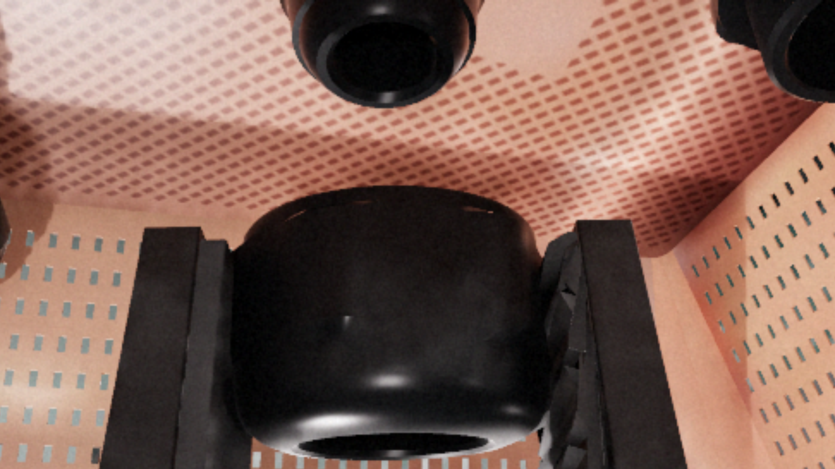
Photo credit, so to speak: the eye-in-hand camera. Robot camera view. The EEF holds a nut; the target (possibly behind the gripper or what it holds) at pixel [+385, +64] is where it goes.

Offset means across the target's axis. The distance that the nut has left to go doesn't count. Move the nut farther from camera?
No
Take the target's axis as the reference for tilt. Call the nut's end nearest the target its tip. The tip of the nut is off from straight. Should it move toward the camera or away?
away
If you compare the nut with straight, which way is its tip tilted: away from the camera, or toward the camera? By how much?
Toward the camera, 8.9 degrees
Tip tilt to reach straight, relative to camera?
8.9° away from the camera.
